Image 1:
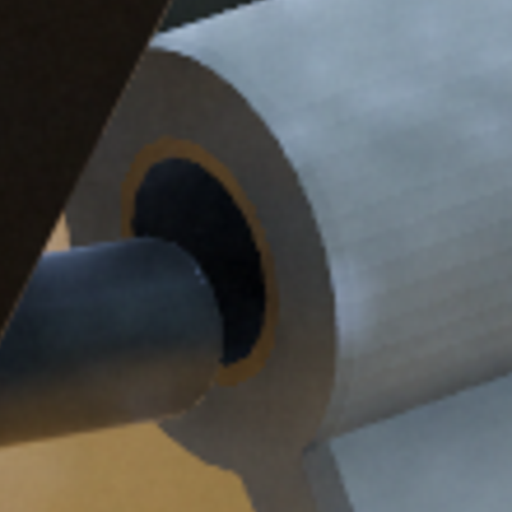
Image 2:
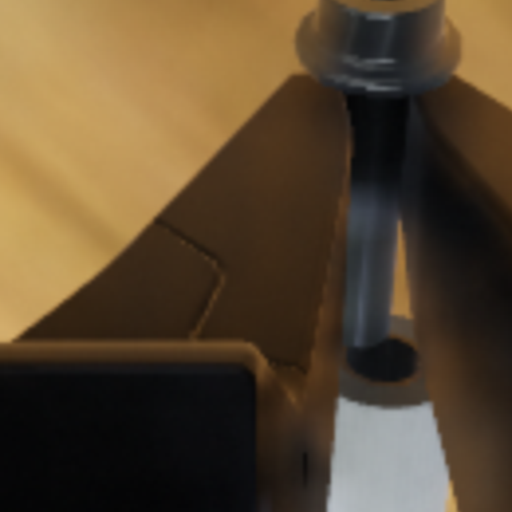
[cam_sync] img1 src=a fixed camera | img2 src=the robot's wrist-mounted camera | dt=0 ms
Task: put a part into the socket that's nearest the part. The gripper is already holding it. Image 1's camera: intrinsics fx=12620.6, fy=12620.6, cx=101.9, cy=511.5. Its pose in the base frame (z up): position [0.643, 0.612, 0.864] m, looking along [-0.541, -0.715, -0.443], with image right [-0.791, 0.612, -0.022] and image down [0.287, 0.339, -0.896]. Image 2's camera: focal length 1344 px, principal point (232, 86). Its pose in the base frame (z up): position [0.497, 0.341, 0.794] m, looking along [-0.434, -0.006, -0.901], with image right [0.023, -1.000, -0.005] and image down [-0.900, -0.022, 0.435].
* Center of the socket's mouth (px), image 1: (198, 261)
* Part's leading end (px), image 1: (169, 325)
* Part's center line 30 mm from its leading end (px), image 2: (377, 51)
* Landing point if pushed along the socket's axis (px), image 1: (246, 298)
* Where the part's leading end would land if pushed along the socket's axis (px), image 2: (356, 354)
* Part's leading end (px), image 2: (358, 327)
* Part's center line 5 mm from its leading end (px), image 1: (47, 346)
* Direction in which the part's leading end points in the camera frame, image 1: [0.77, -0.14, 0.63]
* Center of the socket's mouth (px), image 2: (382, 358)
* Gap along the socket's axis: 3 mm
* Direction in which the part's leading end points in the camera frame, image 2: [0.00, 0.82, 0.58]
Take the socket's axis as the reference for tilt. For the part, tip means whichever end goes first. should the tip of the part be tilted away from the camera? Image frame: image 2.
no
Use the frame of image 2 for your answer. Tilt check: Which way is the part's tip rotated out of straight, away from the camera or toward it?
The tip is rotated 10° away from the camera.
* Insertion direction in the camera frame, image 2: [-0.02, 0.90, 0.43]
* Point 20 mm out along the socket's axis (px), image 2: (399, 166)
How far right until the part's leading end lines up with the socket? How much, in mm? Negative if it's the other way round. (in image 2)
2
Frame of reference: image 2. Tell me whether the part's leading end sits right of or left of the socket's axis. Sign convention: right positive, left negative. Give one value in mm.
-2
